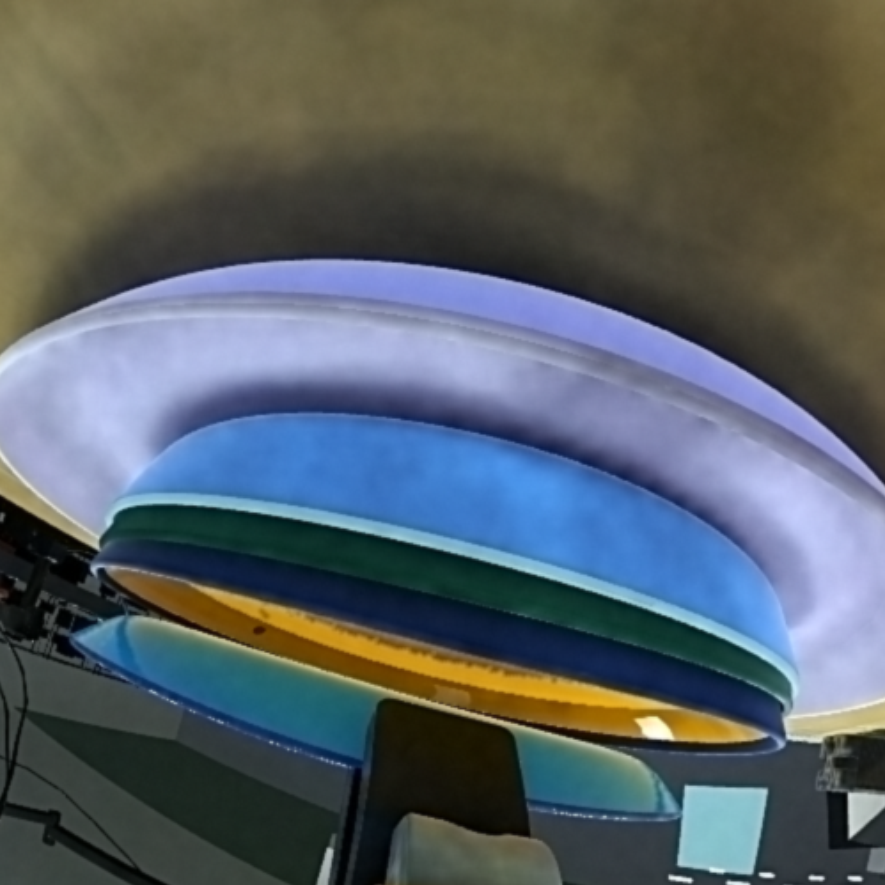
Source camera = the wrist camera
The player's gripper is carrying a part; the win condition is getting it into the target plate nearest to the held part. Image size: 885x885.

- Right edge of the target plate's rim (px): (715, 751)
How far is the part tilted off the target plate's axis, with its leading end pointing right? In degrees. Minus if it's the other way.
0
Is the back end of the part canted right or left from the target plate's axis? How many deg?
0°
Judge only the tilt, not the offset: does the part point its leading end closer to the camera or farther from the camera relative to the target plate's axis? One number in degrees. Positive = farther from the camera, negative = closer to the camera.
1
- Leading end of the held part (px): (385, 699)
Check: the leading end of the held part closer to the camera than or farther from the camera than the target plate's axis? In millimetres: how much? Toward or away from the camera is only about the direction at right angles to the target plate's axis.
Hard to tell from this view: probably between 5.0 mm farther and 34.0 mm farther. I'd look again from closer, or from another side.
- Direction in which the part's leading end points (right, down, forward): [0.27, -0.90, 0.34]
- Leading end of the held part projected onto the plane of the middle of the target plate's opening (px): (390, 683)
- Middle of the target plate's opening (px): (429, 691)
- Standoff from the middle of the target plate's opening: 5.0 mm
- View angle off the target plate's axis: 87°
